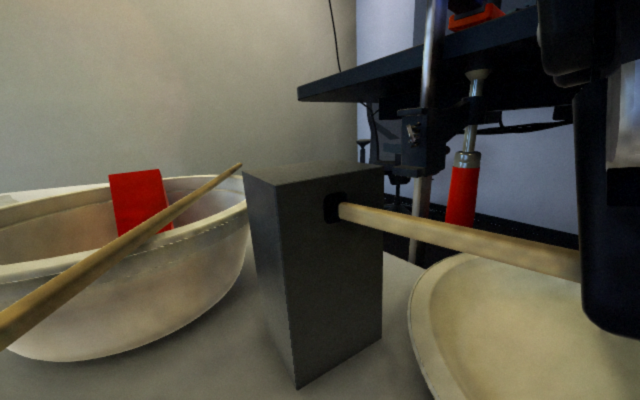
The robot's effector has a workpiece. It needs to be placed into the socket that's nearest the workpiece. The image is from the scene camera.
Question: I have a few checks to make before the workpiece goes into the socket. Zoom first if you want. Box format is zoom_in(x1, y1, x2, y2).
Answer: zoom_in(310, 150, 430, 270)
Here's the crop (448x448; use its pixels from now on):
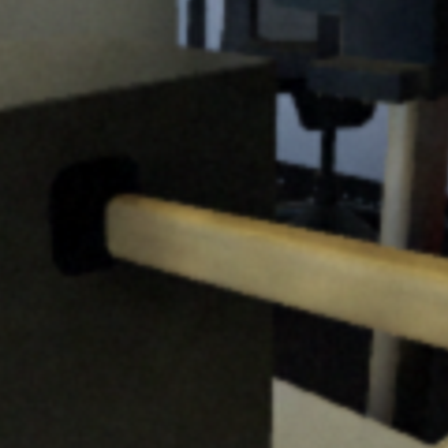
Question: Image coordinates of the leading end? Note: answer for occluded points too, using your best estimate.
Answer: [117, 224]
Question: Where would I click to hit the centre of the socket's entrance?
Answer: [96, 214]
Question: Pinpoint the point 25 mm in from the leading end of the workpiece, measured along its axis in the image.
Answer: [400, 292]
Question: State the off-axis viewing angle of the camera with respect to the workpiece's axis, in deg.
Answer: 52°
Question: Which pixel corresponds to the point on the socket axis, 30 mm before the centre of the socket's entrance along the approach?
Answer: [367, 327]
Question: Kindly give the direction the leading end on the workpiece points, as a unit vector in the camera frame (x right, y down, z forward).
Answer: [-0.71, -0.16, 0.69]
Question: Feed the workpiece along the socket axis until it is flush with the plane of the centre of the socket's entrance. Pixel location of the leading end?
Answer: [93, 213]
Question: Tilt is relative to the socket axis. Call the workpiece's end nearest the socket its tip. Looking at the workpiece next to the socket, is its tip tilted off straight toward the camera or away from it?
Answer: Its tip is tilted off toward the camera.
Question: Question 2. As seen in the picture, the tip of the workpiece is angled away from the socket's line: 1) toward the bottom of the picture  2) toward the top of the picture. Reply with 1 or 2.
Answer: 1
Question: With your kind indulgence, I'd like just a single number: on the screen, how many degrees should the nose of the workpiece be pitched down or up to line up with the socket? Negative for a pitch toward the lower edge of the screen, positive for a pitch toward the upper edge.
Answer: +7°
